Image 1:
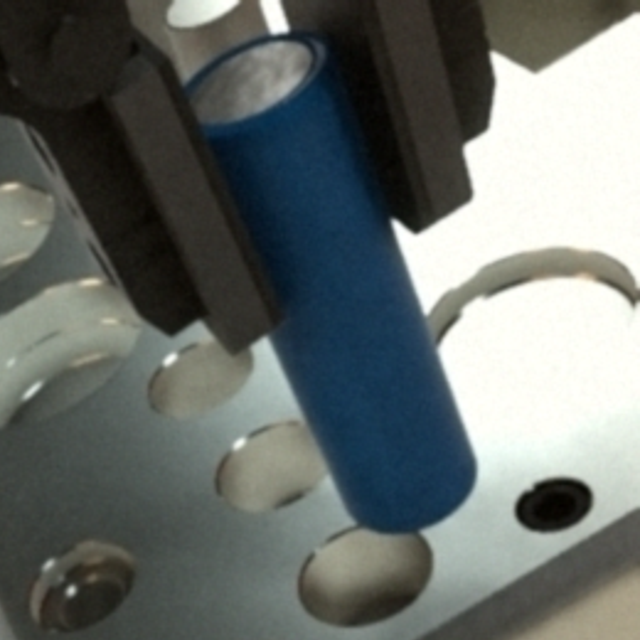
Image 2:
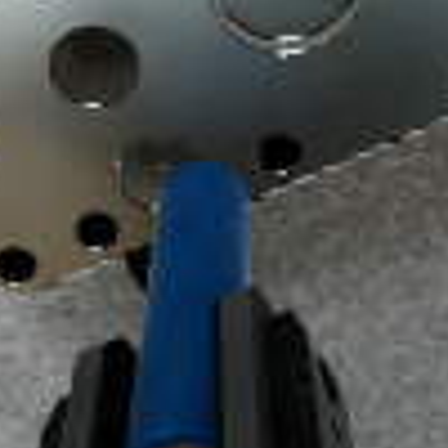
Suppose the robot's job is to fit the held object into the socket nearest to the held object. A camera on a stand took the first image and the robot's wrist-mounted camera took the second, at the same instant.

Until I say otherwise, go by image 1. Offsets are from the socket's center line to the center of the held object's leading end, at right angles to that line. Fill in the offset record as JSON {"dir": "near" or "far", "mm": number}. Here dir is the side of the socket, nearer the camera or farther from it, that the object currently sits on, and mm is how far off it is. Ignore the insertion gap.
{"dir": "far", "mm": 1}
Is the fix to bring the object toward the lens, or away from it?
Toward the lens, 1 mm.
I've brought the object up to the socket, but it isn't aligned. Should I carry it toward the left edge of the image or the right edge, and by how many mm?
The left edge, 10 mm
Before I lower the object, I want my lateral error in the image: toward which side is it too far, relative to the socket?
The right.
